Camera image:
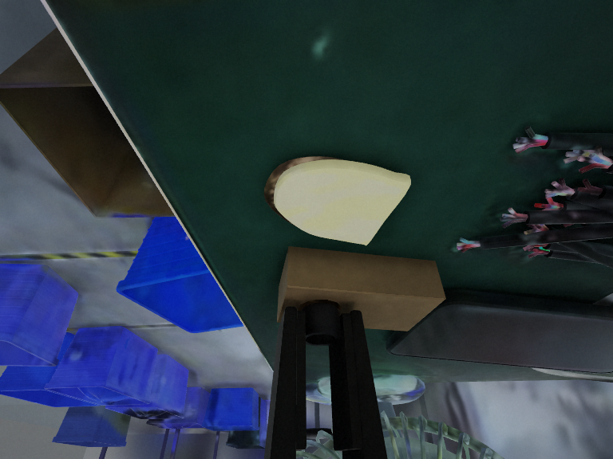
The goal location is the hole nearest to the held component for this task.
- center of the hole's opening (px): (320, 308)
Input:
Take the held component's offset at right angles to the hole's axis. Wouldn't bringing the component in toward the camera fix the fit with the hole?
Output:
No
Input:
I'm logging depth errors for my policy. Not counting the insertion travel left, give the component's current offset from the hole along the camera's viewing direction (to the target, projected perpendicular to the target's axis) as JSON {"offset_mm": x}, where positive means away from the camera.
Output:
{"offset_mm": -4}
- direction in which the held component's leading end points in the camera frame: [-0.02, -0.79, 0.61]
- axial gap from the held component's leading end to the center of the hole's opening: 3 mm
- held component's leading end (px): (319, 311)
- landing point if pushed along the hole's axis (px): (319, 304)
